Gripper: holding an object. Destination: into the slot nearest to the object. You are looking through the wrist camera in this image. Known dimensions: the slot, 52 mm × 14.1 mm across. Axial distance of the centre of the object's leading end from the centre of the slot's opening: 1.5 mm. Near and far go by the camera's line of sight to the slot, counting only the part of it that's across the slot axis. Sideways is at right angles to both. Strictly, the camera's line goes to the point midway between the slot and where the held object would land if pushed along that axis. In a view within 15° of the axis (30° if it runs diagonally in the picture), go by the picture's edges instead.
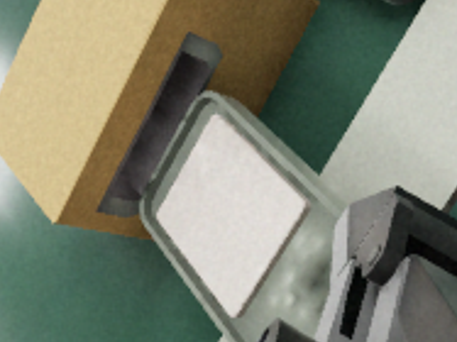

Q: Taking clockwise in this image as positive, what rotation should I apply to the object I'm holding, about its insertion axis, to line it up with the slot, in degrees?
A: +2°

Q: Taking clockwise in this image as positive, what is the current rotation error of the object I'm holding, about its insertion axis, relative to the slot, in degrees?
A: -2°

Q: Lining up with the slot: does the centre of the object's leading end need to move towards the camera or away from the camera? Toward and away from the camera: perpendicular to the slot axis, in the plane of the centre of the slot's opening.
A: Towards

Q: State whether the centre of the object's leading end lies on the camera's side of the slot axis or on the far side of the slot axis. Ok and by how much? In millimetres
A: Far side, 11 mm

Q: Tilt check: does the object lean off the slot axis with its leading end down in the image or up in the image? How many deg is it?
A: Up, 5°
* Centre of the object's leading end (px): (180, 150)
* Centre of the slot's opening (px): (160, 130)
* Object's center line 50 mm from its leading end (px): (260, 242)
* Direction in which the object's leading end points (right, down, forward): [-0.48, -0.53, 0.70]
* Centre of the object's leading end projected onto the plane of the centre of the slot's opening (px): (178, 148)
